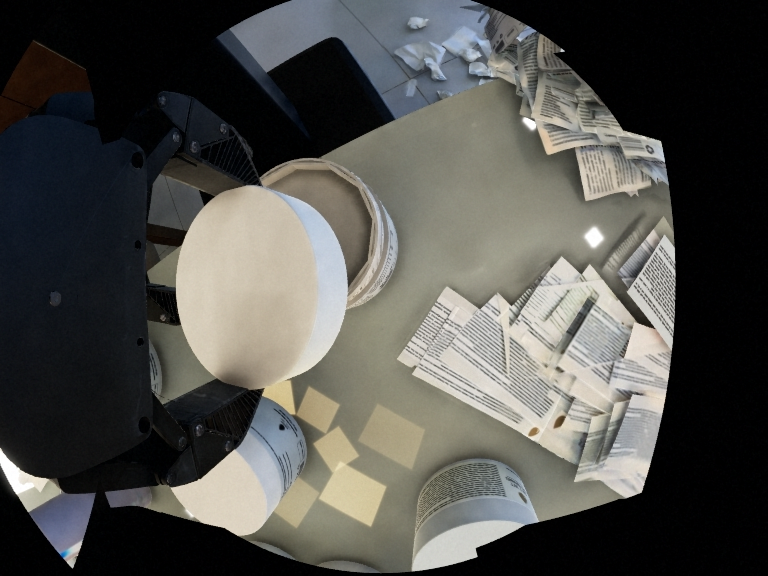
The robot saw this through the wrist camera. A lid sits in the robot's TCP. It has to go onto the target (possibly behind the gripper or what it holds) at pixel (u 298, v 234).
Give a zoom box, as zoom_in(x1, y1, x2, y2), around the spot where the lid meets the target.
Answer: zoom_in(80, 50, 500, 470)
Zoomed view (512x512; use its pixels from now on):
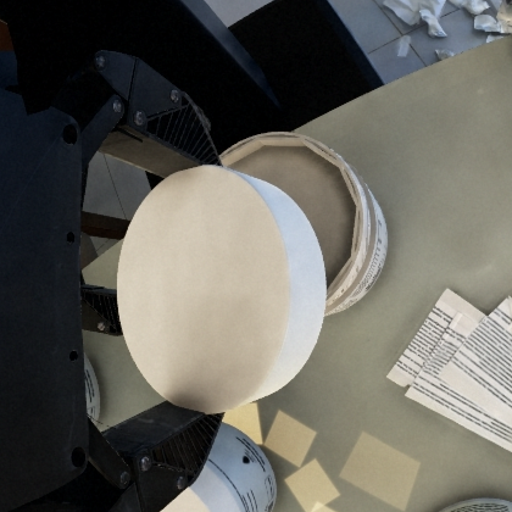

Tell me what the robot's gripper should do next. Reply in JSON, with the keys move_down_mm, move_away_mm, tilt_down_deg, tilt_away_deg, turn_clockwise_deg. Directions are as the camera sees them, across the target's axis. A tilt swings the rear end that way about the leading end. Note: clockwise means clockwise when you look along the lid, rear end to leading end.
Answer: {"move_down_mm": -32.3, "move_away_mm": -6.9, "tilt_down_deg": -2, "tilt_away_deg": -13, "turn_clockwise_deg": 0}
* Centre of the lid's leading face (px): (226, 288)
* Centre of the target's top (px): (266, 224)
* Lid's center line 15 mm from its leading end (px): (204, 289)
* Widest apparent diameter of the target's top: 193 px
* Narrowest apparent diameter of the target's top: 174 px
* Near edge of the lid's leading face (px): (325, 310)
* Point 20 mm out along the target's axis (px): (249, 218)
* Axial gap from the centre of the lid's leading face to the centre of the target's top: 18 mm
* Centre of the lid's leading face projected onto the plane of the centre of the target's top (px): (243, 288)
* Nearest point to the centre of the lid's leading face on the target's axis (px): (251, 219)
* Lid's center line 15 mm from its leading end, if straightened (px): (210, 289)
